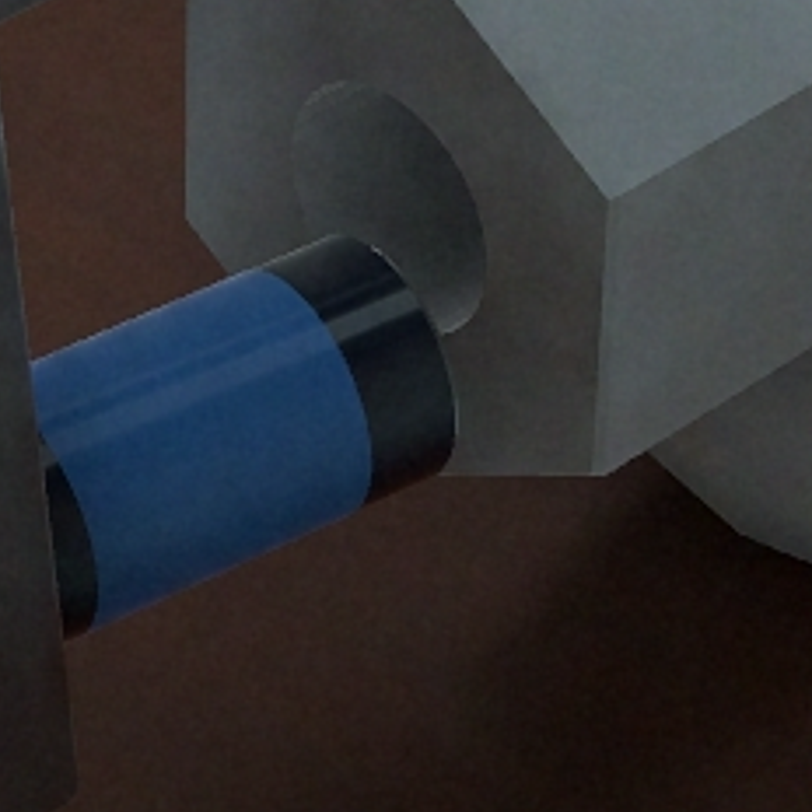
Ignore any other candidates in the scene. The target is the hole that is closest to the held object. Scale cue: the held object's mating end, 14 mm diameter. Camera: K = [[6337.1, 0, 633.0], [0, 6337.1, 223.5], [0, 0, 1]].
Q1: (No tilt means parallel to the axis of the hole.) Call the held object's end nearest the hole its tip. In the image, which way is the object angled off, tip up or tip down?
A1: Tip down

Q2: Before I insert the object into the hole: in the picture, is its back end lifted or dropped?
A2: Lifted

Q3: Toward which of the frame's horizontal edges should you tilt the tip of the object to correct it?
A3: Toward the top edge

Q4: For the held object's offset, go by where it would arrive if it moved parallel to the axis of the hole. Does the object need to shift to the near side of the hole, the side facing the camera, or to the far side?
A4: far

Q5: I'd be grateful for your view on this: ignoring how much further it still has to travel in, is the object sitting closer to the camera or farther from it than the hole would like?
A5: closer

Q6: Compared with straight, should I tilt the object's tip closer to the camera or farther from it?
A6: Farther from the camera.

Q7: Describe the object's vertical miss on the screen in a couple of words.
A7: Too far down
